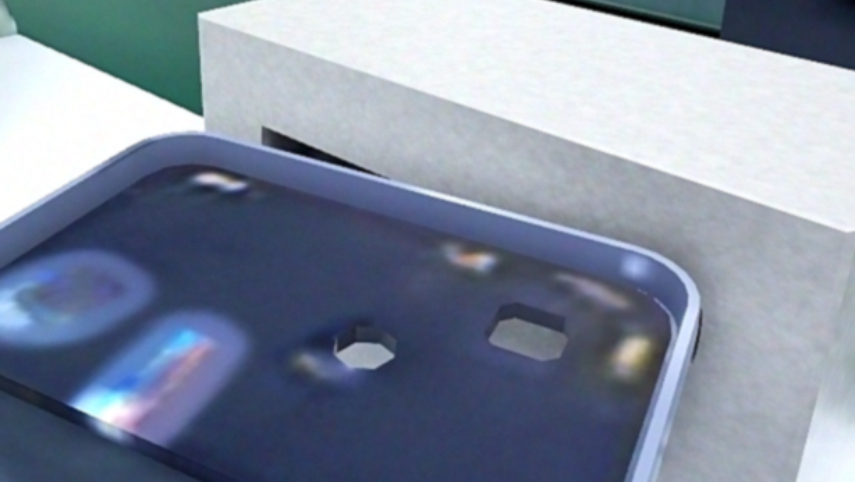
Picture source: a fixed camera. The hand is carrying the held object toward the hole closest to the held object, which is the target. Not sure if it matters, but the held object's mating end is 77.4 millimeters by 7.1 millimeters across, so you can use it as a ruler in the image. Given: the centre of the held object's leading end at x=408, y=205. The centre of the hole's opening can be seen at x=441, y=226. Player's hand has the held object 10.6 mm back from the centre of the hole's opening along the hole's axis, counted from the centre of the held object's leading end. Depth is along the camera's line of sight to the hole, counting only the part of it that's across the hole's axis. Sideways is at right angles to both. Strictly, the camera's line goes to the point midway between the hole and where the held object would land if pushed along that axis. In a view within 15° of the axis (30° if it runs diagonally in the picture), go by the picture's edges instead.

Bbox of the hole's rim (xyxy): [260, 125, 704, 368]
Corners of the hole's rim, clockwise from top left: x=260, y=125, x=704, y=310, x=693, y=368, x=262, y=169
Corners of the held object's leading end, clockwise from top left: x=196, y=126, x=675, y=254, x=666, y=302, x=199, y=167
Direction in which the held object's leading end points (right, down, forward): [0.43, -0.37, 0.82]
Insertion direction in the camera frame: [0.64, -0.26, 0.73]
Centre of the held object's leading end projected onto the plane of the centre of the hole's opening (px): x=457, y=179
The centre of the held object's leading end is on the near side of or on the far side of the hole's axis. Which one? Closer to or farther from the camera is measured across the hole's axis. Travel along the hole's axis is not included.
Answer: Near side
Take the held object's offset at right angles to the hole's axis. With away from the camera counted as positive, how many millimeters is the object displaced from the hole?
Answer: -7 mm
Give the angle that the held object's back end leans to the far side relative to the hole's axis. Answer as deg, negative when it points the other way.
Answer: -9
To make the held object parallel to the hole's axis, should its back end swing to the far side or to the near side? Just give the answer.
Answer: Far side
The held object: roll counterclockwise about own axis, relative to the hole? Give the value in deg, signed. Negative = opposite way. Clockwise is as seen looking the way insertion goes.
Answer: -1
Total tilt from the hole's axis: 15°
